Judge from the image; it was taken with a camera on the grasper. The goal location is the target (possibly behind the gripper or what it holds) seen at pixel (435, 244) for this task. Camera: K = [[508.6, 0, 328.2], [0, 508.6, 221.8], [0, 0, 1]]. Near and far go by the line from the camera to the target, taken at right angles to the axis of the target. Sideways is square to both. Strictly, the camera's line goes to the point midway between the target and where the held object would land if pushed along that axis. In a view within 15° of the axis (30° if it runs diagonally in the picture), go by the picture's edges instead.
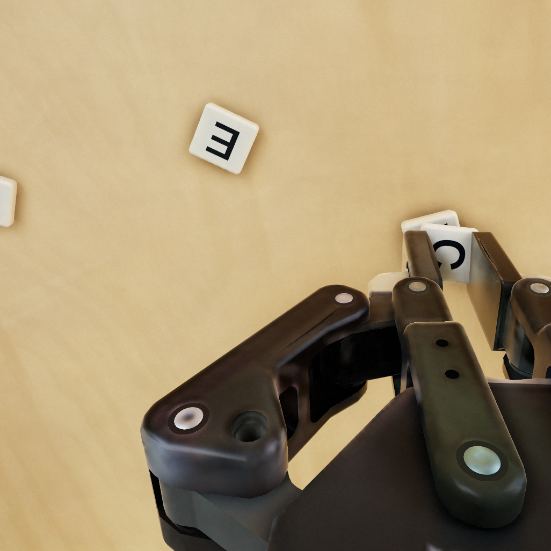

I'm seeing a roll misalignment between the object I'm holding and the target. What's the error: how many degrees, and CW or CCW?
22° CW
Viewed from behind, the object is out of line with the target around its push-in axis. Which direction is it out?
Clockwise
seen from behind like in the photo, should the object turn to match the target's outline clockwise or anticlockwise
anticlockwise
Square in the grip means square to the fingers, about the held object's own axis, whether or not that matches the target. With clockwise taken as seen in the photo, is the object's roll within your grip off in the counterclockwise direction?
No
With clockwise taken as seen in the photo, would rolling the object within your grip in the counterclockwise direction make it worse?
No
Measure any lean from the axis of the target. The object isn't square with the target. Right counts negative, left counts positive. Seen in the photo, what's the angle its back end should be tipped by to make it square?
3°
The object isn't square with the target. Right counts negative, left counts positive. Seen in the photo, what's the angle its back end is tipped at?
-3°
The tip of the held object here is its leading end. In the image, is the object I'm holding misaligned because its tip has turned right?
No
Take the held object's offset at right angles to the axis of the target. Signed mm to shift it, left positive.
2.2 mm
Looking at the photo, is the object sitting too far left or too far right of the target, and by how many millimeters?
Too far right, 2.2 mm
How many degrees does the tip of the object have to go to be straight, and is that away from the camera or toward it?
9°, toward the camera
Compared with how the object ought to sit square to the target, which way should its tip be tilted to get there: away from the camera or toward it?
Toward it
